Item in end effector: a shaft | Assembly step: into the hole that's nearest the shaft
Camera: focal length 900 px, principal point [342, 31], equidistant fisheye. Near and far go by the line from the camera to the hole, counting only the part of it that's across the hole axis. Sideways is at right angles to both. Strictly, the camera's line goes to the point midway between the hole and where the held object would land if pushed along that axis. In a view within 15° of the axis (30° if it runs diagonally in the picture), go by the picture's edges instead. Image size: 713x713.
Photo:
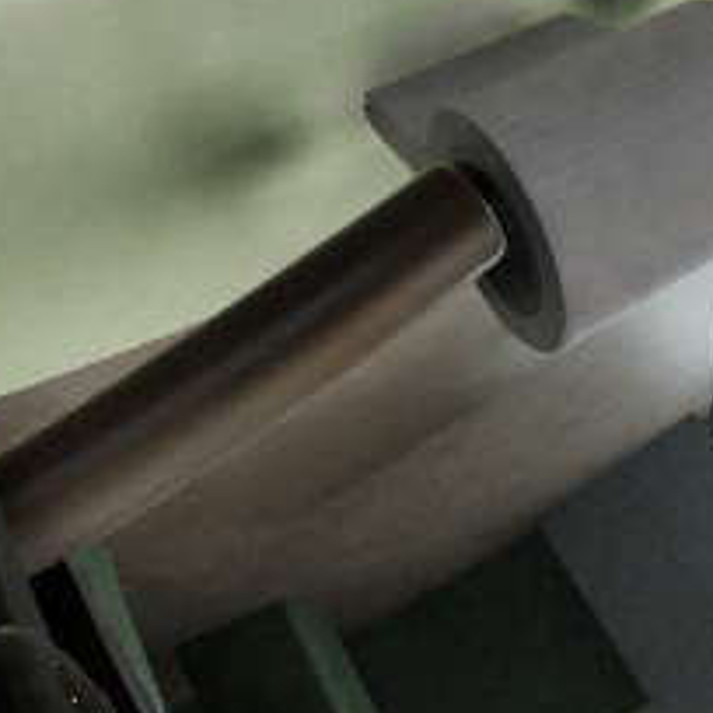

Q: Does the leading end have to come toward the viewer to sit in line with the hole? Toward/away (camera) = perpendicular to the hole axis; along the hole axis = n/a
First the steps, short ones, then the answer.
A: Leading end at [470, 207], hole at [490, 232]
Gap along the axis ≈ 3.2 mm
Pushed straight in, it lands at [497, 195]
Its miss has a component of 22.0 px toward the viewer
Scale that way ≈ 3.07 px/mm
Offset = 22.0 / 3.07 = 7.2 mm
Answer: No
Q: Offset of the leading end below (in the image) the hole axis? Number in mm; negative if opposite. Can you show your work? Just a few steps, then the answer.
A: Leading end at [470, 207], hole at [490, 232]
Gap along the axis ≈ 3.2 mm
Pushed straight in, it lands at [497, 195]
Its miss has a component of 31.2 px toward the top of the picture
Scale that way ≈ 9.2 px/mm
Offset = 31.2 / 9.2 = 3.4 mm
Answer: -3.4
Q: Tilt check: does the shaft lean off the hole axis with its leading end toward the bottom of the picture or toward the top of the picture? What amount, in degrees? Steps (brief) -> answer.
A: Leading end at [470, 207]
50 mm back along its center line: [60, 488]
If it were straight, that would be at [9, 395]
The difference has a component of 105.7 px toward the bottom of the picture
At about 10.27 px/mm, that's 105.7 / 10.27 = 10.3 mm
Its rear end leans asin(10.3 / 50) = 12° that way, so its leading end points toward the top of the picture
Answer: 12° up
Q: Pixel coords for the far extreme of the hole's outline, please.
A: [468, 241]
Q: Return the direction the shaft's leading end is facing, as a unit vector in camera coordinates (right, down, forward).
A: [0.80, -0.51, 0.30]
